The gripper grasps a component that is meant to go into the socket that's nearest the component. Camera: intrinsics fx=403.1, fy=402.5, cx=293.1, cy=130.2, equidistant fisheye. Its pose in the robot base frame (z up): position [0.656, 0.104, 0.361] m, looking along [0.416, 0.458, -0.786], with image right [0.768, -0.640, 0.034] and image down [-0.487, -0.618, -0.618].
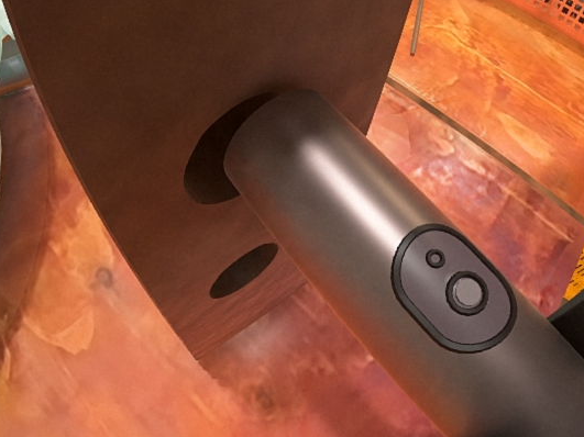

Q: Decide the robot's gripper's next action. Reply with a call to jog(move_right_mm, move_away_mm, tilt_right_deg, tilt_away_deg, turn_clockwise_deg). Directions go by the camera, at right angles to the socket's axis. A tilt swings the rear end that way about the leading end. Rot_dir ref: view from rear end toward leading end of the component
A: jog(-5.9, 2.7, 3, 2, 0)
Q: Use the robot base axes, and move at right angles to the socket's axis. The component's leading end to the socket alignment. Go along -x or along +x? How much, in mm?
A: -x, 4.5 mm
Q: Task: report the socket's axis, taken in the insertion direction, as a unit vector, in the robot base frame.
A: [0.00, 1.00, 0.00]
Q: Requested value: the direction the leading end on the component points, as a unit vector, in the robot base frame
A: [0.06, 1.00, -0.01]
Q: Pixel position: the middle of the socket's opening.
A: (245, 152)
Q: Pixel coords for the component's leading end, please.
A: (277, 139)
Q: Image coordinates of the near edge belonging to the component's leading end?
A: (254, 111)
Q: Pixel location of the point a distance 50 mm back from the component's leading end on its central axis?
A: (476, 357)
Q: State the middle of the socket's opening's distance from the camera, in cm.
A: 7.7 cm
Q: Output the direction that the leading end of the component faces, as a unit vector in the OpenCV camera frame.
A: [-0.60, -0.64, 0.49]
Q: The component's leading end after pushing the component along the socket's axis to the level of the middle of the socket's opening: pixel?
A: (263, 125)
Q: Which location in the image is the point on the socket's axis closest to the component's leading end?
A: (258, 166)
